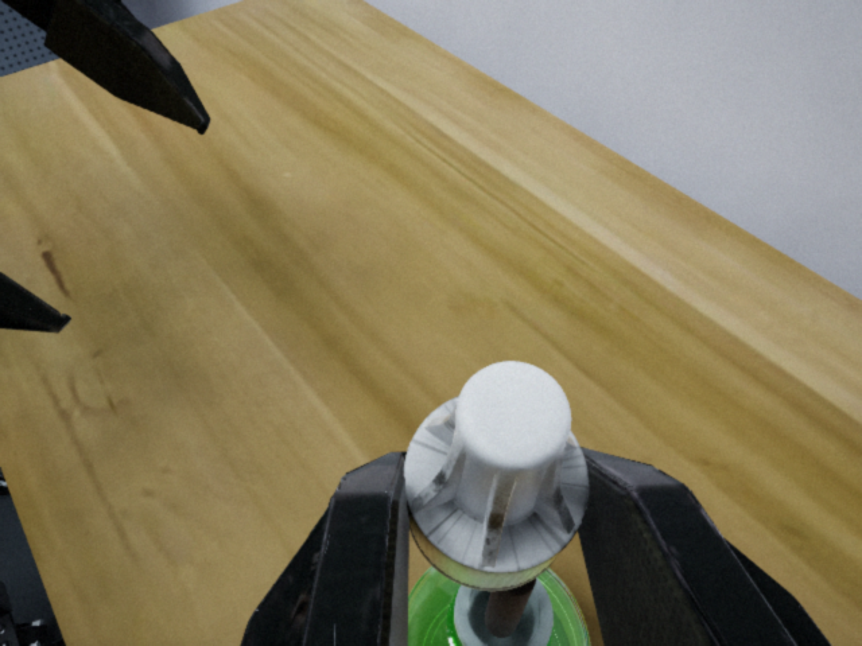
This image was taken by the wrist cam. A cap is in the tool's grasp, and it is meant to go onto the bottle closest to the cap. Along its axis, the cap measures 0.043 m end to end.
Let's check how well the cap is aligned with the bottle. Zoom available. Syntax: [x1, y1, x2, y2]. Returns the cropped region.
[290, 350, 570, 630]
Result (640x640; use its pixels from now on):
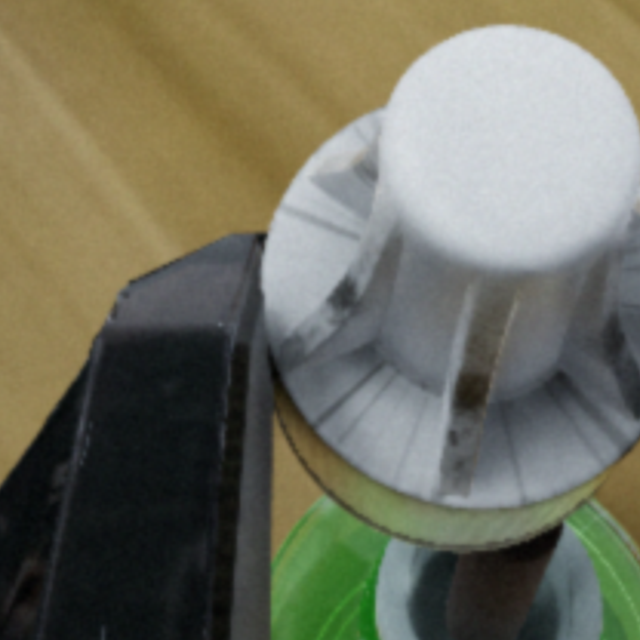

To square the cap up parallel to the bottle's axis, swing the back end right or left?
left

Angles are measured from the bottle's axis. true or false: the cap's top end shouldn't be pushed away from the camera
false

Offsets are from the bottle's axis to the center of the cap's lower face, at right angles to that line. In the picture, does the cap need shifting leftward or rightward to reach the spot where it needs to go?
It needs shifting rightward.

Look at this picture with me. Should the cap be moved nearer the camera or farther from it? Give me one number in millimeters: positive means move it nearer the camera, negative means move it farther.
+8.0 mm

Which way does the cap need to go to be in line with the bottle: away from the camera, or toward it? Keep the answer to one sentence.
It needs to go toward the camera.
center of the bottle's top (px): (518, 512)
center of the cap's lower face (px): (452, 348)
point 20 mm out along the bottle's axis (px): (552, 413)
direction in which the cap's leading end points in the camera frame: [0.01, 0.50, 0.86]
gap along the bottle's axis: 6.8 mm
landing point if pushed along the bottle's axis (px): (446, 383)
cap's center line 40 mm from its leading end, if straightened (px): (505, 46)
